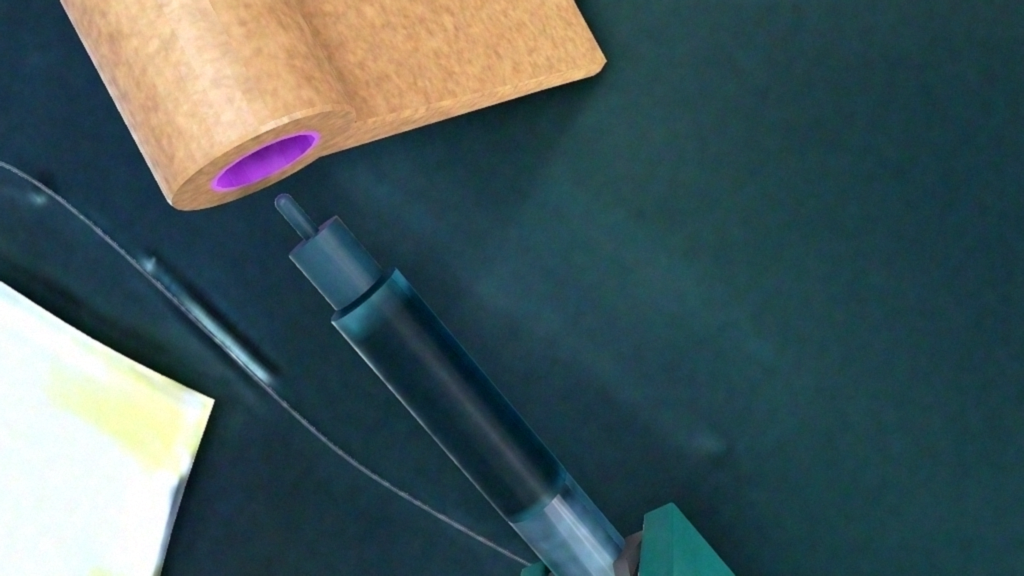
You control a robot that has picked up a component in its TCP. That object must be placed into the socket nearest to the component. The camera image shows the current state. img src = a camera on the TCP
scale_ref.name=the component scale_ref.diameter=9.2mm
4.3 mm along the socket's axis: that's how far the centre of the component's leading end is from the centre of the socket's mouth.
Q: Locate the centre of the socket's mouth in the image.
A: (266, 161)

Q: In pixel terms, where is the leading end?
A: (278, 195)

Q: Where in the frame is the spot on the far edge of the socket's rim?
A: (272, 173)

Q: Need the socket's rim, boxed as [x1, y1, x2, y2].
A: [216, 134, 315, 187]

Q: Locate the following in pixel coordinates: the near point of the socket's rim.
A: (259, 149)

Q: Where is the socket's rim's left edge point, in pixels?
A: (216, 186)

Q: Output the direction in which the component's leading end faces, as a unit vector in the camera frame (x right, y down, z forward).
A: [-0.61, -0.75, -0.26]

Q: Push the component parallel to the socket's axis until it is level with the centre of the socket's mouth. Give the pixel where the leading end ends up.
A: (259, 160)

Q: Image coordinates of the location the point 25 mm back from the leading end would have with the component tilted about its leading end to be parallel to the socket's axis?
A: (389, 402)

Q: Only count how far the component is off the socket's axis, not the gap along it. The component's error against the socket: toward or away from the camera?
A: Toward

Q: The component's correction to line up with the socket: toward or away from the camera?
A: Away

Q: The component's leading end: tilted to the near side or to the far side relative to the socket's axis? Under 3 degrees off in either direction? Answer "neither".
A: Near side

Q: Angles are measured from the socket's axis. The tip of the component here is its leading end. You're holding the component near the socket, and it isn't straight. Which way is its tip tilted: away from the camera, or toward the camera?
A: toward
